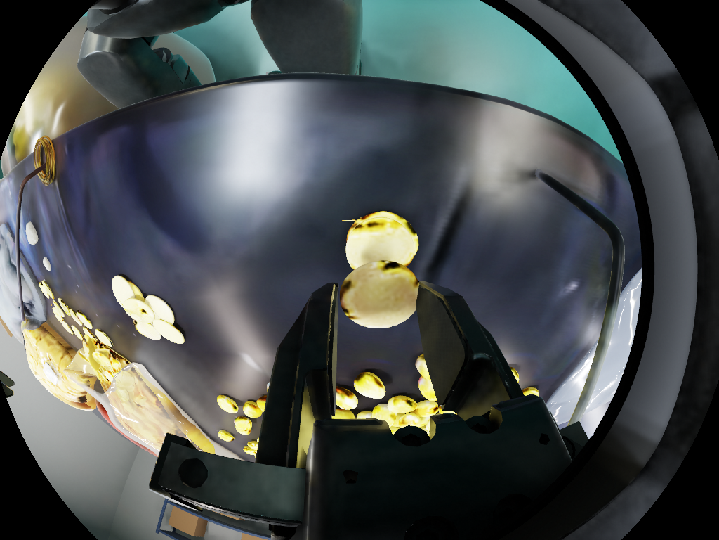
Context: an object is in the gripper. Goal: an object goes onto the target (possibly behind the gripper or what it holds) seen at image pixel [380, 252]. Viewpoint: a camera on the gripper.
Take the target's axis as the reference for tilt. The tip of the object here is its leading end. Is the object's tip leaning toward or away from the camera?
It's leaning away from the camera.
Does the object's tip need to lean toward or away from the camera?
It needs to lean toward the camera.
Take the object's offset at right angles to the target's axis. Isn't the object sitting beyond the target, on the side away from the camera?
Yes
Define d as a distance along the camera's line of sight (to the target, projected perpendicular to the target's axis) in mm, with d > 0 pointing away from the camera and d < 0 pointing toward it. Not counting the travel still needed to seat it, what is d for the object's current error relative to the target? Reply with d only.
6.1
